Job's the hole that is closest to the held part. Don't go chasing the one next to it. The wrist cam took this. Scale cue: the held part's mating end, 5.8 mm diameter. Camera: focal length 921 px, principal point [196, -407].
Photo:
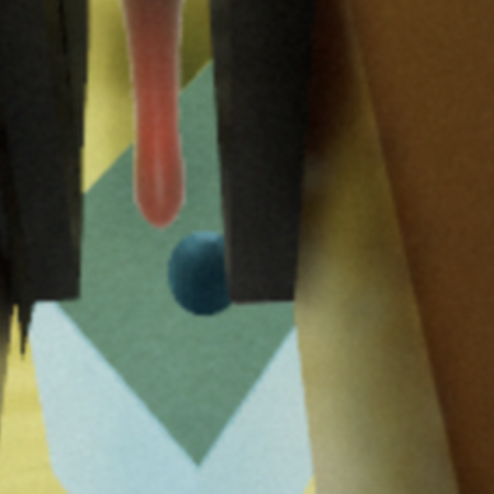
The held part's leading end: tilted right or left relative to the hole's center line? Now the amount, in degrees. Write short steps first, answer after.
Leading end at [161, 225]
30 mm back along its center line: [154, 57]
If it were straight, that would be at [154, 53]
The difference has a component of 0.6 px left
At about 10.19 px/mm, that's 0.6 / 10.19 = 0.1 mm
Its tail end leans asin(0.1 / 30) = 0° that way
Answer: 0 deg
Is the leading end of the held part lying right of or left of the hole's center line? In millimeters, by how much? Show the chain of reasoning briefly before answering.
Leading end at [161, 225], hole at [205, 272]
Gap along the axis ≈ 18.7 mm
Pushed straight in, it lands at [164, 312]
Its miss has a component of 41.3 px left
Scale that way ≈ 7.99 px/mm
Offset = 41.3 / 7.99 = 5.2 mm
Answer: Left, 5.2 mm
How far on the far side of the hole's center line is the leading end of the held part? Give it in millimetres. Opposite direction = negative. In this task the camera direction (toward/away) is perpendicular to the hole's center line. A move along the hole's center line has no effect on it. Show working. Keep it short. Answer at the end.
Leading end at [161, 225], hole at [205, 272]
Gap along the axis ≈ 18.7 mm
Pushed straight in, it lands at [164, 312]
Its miss has a component of 38.5 px toward the camera
Scale that way ≈ 9.07 px/mm
Offset = 38.5 / 9.07 = 4.2 mm
Answer: -4.2
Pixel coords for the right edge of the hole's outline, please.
[243, 270]
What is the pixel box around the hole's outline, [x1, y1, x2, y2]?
[167, 231, 242, 315]
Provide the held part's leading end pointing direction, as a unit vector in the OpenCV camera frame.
[0.01, 0.88, 0.48]
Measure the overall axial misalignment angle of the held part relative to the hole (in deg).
1 deg
